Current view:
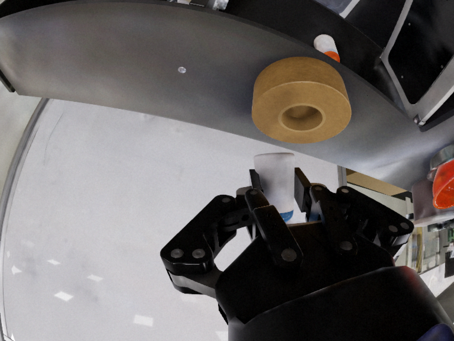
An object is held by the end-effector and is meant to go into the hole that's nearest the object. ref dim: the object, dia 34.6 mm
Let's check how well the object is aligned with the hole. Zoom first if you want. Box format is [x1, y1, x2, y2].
[190, 70, 350, 230]
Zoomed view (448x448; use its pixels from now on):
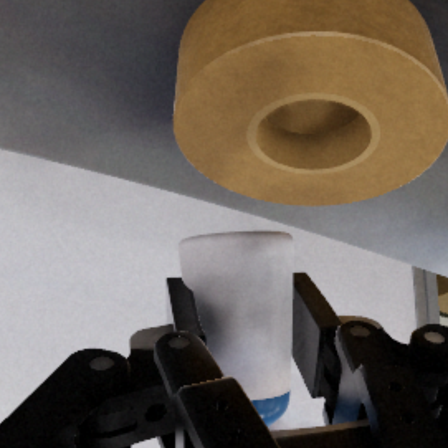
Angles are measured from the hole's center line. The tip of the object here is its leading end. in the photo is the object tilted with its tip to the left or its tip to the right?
left
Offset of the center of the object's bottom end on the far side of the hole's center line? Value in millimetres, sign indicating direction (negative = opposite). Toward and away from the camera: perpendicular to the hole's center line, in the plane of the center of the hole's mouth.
10.5
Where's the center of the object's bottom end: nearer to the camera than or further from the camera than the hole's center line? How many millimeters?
Further, 10.5 mm
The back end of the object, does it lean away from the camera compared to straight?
Yes
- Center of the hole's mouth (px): (313, 137)
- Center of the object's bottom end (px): (235, 236)
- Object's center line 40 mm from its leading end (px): (241, 370)
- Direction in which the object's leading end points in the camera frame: [-0.05, -1.00, 0.01]
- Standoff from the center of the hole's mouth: 28.4 mm
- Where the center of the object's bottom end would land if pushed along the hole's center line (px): (237, 156)
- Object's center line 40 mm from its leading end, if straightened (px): (226, 369)
